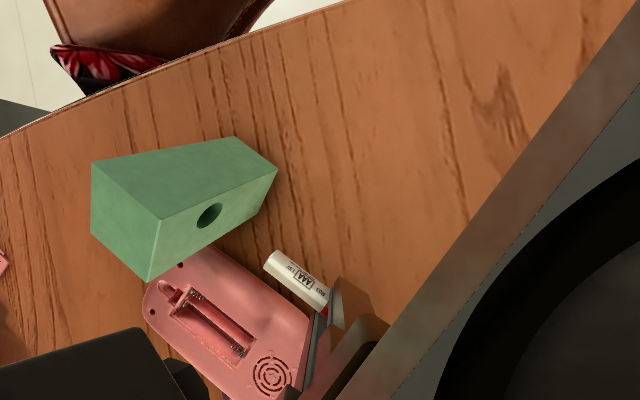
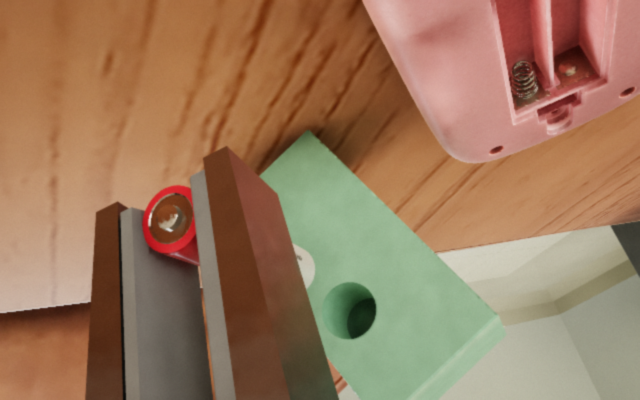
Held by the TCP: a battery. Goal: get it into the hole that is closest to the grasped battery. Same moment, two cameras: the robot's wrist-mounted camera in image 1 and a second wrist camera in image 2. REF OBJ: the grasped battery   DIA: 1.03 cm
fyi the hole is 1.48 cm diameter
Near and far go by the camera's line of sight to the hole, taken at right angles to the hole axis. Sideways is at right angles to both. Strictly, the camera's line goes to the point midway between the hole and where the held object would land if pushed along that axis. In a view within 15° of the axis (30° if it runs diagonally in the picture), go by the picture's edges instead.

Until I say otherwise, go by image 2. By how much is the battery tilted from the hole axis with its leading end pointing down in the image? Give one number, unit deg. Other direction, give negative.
-3.3
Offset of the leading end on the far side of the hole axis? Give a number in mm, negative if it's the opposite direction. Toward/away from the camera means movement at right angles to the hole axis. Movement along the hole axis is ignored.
2.7
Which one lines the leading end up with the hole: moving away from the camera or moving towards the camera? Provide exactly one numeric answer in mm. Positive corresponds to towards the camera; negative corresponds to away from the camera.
2.7
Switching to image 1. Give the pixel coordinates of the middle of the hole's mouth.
[210, 215]
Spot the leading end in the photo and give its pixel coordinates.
[270, 258]
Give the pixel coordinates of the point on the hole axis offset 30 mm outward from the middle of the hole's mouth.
[260, 256]
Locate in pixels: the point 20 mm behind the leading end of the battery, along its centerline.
[305, 286]
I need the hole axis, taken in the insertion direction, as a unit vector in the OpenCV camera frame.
[-0.80, -0.59, 0.14]
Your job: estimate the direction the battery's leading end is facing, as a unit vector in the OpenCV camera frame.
[-0.81, -0.56, 0.18]
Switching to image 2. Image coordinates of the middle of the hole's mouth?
[348, 310]
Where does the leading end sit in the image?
[293, 271]
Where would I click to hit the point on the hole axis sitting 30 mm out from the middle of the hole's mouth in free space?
[306, 286]
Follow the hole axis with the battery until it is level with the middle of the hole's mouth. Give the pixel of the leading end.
[342, 301]
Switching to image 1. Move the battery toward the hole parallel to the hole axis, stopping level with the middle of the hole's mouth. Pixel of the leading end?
[214, 213]
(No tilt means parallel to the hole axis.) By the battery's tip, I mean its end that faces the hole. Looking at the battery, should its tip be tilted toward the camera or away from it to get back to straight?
toward
